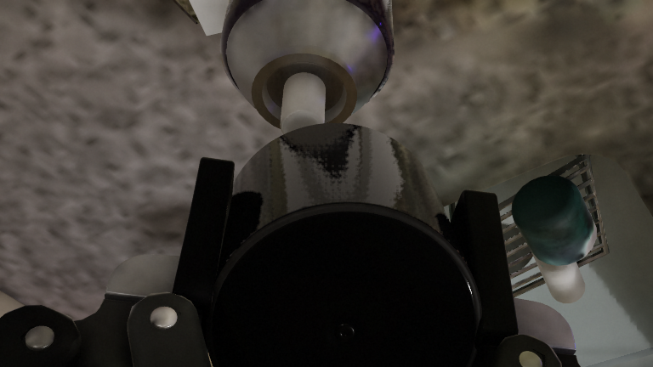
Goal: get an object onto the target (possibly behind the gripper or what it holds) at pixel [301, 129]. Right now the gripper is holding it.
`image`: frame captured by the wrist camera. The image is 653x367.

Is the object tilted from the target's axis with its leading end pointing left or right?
Left
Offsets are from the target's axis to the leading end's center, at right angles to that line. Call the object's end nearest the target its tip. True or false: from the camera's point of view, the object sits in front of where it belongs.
True
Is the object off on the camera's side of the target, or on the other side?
the camera's side
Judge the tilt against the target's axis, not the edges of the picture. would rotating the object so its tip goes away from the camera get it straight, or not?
no
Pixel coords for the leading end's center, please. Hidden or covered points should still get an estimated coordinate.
[332, 226]
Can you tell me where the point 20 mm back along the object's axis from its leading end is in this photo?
[337, 264]
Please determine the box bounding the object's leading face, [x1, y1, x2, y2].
[224, 122, 440, 320]
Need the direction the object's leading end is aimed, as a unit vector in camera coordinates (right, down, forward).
[-0.04, -0.36, 0.93]
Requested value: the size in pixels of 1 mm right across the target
3.7
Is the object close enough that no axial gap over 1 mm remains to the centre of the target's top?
No
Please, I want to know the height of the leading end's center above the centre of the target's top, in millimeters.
34.6 mm
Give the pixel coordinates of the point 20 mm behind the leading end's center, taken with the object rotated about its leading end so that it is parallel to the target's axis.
[331, 295]
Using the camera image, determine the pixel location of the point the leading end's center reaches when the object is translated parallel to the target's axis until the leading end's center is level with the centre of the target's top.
[335, 128]
